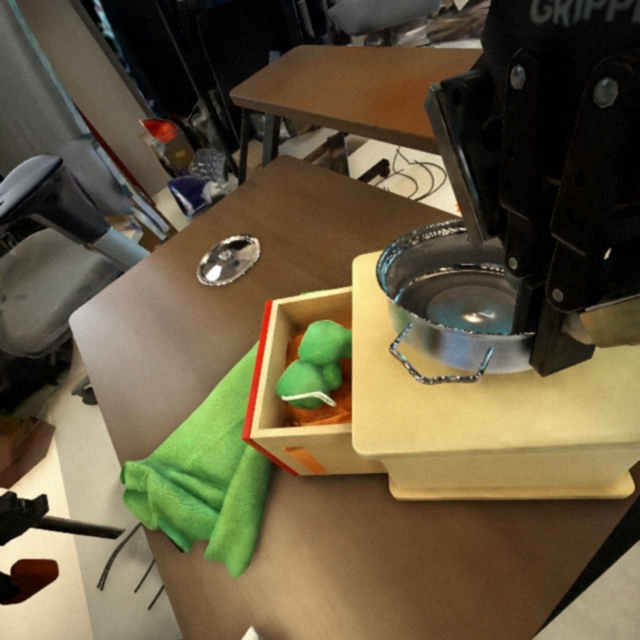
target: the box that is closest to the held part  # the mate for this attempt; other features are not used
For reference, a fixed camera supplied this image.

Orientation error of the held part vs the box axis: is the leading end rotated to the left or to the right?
Left

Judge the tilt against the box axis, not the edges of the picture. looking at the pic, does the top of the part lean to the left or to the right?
right

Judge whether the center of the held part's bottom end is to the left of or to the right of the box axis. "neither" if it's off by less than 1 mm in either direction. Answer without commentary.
Left

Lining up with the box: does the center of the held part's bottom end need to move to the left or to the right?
Right

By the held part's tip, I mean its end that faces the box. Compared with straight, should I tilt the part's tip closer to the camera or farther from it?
Farther from the camera.

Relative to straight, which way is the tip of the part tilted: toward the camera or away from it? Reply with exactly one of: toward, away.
toward

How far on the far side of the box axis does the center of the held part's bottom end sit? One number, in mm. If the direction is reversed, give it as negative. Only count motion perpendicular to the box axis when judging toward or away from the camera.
-12

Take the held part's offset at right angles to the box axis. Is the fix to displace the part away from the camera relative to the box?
Yes
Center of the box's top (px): [478, 318]
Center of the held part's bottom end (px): [475, 314]
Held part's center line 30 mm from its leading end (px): [482, 264]
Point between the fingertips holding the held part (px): [547, 352]
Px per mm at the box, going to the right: 1.9
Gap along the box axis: 20 mm
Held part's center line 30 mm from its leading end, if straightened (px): [475, 275]
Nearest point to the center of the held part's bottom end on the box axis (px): [478, 296]
